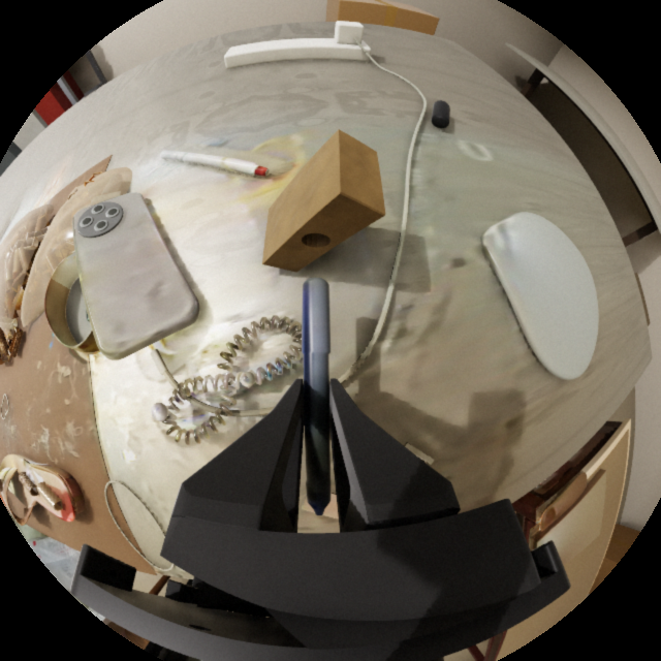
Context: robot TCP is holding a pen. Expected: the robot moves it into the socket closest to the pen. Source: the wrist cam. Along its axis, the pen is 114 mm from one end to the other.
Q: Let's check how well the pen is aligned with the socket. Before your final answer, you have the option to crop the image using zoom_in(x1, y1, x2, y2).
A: zoom_in(230, 220, 420, 410)
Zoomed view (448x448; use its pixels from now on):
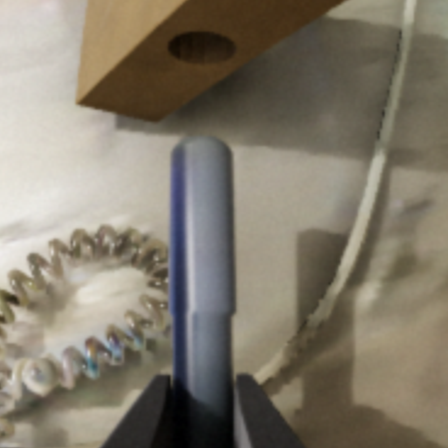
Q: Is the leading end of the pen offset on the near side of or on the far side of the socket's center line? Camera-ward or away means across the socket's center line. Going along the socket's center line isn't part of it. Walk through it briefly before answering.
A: Leading end at [202, 143], socket at [202, 48]
Gap along the axis ≈ 23.8 mm
Pushed straight in, it lands at [204, 43]
Its miss has a component of 5.3 px to the near side
Scale that way ≈ 2.25 px/mm
Offset = 5.3 / 2.25 = 2.4 mm
Answer: near side
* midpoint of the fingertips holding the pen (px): [203, 397]
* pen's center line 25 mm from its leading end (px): [202, 264]
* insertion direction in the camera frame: [0.00, -0.98, 0.17]
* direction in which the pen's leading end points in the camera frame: [-0.01, -0.98, 0.17]
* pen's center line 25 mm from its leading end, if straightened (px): [200, 264]
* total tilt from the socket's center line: 1°
